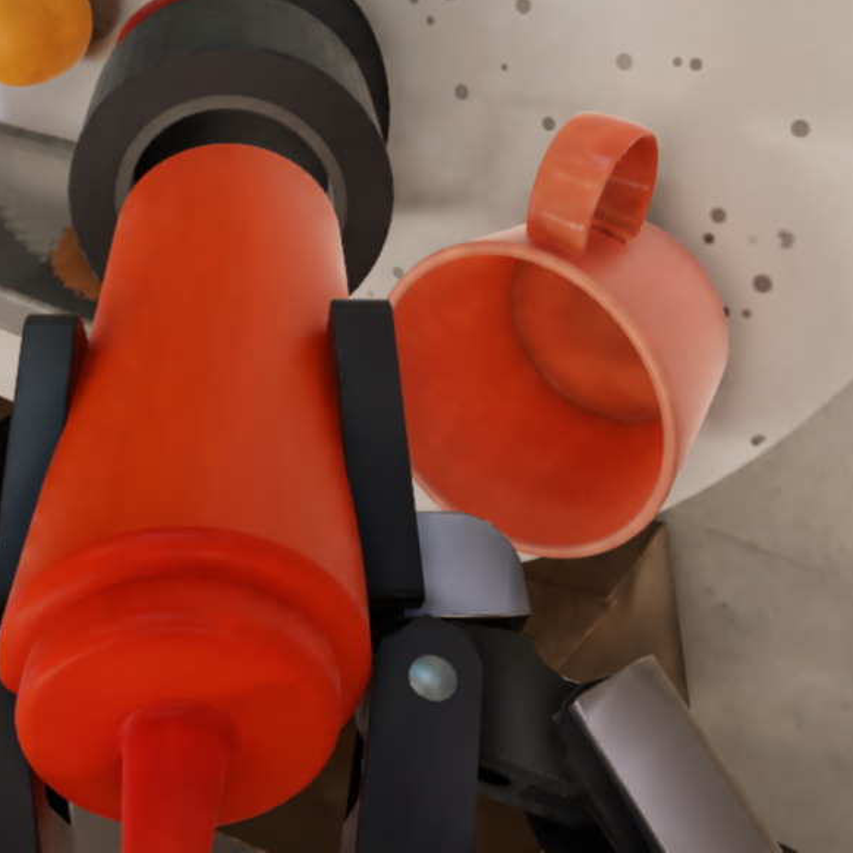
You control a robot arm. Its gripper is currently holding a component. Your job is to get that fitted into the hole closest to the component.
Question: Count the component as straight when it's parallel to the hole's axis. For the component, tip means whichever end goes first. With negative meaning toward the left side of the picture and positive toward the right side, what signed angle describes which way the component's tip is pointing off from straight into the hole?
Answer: -2°
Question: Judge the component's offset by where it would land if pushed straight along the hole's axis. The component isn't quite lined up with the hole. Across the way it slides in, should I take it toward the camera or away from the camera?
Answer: away
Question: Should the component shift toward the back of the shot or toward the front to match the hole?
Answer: Toward the back
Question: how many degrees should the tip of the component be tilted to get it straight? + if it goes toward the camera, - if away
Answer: -4°
